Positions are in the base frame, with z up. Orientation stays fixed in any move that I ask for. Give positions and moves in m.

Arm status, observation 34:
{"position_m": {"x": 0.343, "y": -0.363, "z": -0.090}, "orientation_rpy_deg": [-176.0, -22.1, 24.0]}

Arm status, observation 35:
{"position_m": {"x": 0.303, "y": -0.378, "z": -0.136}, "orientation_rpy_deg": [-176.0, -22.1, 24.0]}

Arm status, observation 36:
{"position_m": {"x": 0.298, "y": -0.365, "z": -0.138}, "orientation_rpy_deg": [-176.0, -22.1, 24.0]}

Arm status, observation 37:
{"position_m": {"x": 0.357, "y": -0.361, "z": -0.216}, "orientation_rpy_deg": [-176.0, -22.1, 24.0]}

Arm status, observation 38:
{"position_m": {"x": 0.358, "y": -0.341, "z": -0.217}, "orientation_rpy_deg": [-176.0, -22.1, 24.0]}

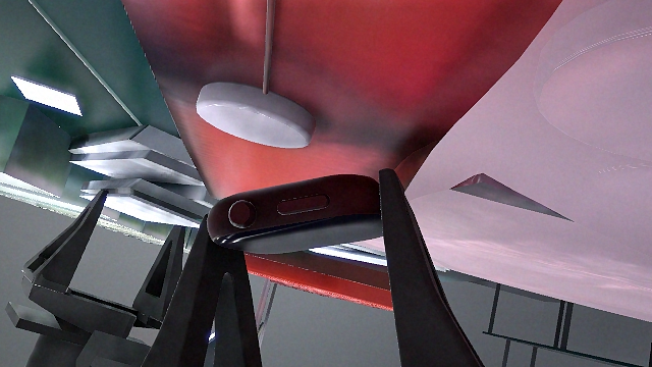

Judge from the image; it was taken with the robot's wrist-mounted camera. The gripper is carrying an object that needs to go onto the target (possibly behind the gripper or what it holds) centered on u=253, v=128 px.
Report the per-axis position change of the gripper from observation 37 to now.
{"x": 0.001, "y": 0.020, "z": -0.001}

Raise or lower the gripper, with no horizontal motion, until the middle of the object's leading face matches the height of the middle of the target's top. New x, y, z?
{"x": 0.358, "y": -0.341, "z": -0.229}

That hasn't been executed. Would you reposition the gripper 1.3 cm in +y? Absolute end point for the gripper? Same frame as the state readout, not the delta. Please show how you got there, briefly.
Now at {"x": 0.358, "y": -0.341, "z": -0.217}
Move by {"x": 0.000, "y": 0.013, "z": 0.000}
x: 0.358 + 0.000 = 0.358
y: -0.341 + 0.013 = -0.328
z: -0.217 + 0.000 = -0.217
So: {"x": 0.358, "y": -0.328, "z": -0.217}

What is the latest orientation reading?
[-176.0, -22.1, 24.0]
